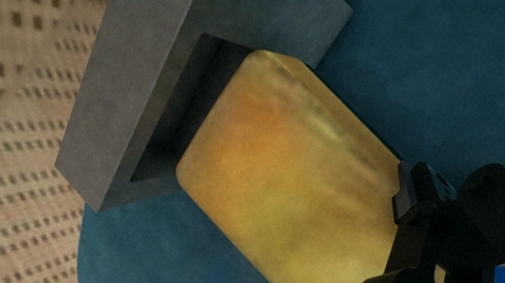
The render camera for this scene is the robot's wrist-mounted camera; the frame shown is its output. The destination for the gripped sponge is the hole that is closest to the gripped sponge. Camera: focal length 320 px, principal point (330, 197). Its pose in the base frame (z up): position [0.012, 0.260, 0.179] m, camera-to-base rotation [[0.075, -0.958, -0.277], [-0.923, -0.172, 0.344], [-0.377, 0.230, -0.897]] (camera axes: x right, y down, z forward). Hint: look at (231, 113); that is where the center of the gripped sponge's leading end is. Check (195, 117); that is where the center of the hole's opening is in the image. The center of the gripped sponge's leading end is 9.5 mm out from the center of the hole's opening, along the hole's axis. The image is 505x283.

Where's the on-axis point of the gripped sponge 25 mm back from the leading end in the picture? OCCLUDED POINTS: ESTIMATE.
(271, 155)

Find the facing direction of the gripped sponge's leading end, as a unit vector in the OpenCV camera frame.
[-0.69, -0.72, 0.04]

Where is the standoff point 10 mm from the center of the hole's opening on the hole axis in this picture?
(210, 133)

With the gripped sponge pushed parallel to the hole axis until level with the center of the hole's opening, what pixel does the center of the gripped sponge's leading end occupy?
(216, 98)

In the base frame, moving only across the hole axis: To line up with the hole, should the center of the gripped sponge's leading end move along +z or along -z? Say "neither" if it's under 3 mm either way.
+z

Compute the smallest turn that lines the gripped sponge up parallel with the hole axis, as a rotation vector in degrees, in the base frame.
[-3, 2, 3]

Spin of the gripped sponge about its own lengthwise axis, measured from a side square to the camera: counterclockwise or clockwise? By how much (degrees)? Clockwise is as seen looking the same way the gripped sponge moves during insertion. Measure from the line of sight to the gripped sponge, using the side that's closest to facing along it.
29° counterclockwise

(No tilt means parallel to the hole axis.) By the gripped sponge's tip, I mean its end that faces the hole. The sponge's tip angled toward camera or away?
toward

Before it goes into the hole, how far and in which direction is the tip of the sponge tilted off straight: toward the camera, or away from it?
5° toward the camera

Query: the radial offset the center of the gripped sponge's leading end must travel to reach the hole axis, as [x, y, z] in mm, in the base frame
[-8.1, 5.9, 6.6]

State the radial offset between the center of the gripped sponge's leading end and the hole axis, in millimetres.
12
